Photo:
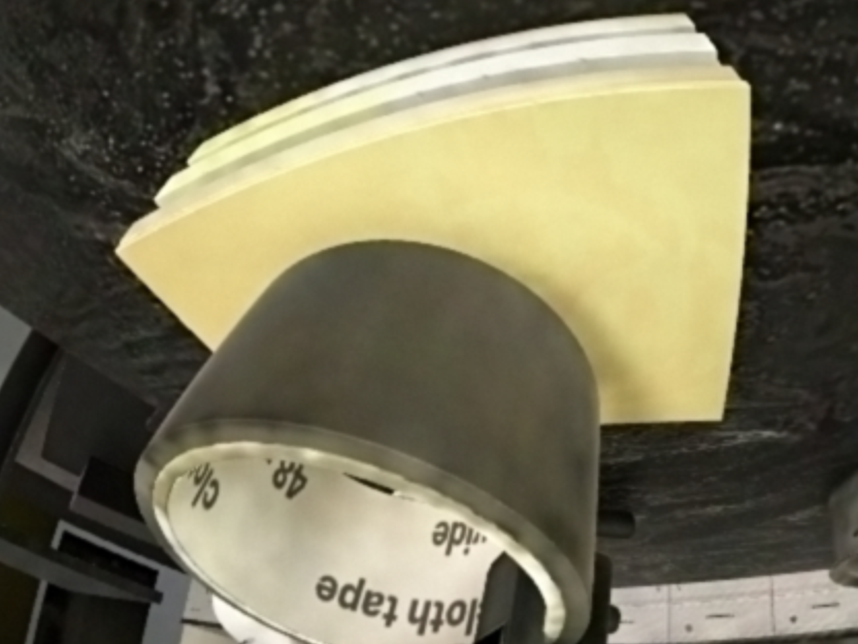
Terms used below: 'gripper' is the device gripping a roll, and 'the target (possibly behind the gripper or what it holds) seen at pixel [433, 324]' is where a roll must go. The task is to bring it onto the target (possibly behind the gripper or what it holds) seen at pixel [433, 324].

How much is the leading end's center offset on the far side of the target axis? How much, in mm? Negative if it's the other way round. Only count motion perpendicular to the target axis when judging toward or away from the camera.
0.3

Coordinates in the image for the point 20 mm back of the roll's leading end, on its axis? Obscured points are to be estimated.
(387, 473)

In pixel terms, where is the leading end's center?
(411, 409)

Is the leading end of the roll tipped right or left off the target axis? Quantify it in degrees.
6.3° right

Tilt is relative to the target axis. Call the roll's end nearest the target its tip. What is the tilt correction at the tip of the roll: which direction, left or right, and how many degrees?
Left, 6.3°

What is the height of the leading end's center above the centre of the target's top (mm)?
26.8

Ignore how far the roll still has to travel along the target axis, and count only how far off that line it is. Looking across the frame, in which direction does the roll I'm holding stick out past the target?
To the left.

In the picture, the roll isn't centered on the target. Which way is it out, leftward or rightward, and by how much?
Leftward, 1.0 mm

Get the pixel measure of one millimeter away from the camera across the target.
2.4

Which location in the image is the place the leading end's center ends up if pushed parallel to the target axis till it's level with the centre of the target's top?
(429, 324)

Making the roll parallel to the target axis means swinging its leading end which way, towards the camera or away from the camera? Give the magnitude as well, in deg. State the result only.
12.5° towards

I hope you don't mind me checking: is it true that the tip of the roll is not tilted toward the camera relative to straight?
Yes
